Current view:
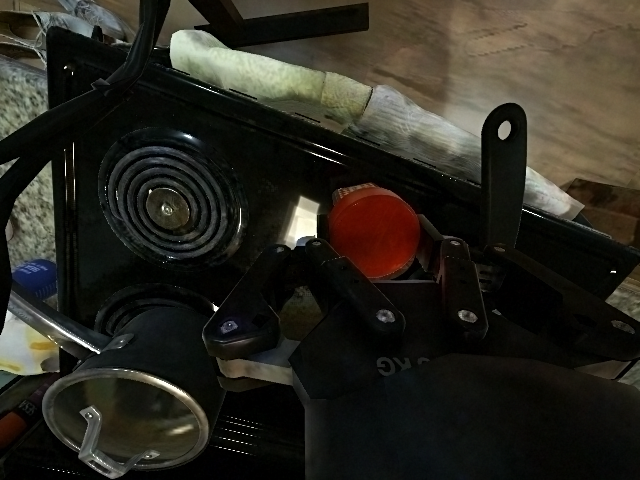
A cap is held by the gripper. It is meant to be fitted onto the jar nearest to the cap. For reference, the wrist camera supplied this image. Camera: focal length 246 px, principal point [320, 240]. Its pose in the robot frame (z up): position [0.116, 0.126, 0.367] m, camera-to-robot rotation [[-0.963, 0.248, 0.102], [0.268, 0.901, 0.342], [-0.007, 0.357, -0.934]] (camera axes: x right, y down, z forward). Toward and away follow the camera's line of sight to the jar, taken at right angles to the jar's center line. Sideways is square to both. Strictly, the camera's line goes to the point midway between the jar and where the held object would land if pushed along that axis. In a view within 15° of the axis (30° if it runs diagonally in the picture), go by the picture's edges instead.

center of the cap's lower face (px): [367, 227]
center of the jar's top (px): [382, 251]
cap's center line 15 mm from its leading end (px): [373, 236]
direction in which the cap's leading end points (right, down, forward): [-0.04, -0.42, 0.91]
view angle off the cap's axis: 25.3 deg
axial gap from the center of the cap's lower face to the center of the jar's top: 8 mm
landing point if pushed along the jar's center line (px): [365, 223]
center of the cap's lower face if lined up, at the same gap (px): [385, 256]

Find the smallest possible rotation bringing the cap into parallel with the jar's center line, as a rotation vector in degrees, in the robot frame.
[4, 2, 0]

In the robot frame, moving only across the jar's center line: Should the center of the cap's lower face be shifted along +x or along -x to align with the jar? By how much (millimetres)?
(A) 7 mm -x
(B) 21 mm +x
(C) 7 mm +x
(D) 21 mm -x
A

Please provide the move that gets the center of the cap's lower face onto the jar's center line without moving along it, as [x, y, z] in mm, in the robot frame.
[-7.4, 24.7, 0.0]

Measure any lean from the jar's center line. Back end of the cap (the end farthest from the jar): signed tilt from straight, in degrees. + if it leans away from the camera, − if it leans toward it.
4.5°

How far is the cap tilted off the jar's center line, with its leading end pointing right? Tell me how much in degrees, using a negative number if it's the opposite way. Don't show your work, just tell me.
-0.4

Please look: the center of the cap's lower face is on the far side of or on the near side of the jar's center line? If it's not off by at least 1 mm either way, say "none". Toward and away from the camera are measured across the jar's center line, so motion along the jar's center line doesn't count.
near side

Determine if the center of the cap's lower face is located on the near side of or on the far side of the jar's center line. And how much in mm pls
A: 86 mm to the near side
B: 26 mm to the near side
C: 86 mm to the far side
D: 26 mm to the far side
B
